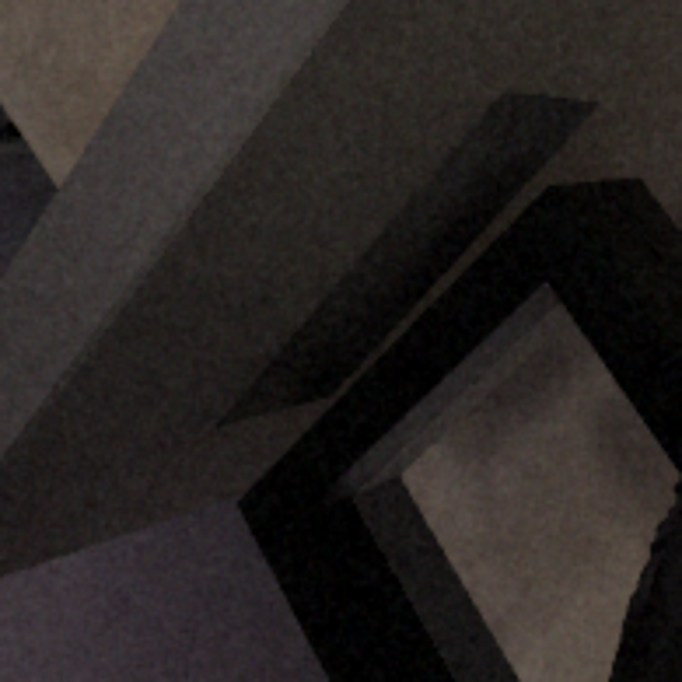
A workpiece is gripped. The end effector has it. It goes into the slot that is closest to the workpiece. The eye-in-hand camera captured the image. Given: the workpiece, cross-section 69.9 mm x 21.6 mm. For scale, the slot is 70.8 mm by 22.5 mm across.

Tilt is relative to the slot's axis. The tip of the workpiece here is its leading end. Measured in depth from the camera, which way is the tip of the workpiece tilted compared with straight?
Toward the camera
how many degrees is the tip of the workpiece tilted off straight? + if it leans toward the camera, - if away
+3°
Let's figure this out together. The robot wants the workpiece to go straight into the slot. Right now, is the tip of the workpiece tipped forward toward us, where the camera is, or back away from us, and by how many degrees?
Forward toward us, 3 degrees.
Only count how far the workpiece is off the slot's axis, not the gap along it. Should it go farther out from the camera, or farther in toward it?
Farther out from the camera, 3 mm.
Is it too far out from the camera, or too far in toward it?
Too far in toward the camera, 3 mm.
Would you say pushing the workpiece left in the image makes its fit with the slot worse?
Yes
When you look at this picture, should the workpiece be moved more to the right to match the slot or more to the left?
right
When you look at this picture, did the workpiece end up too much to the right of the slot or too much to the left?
left
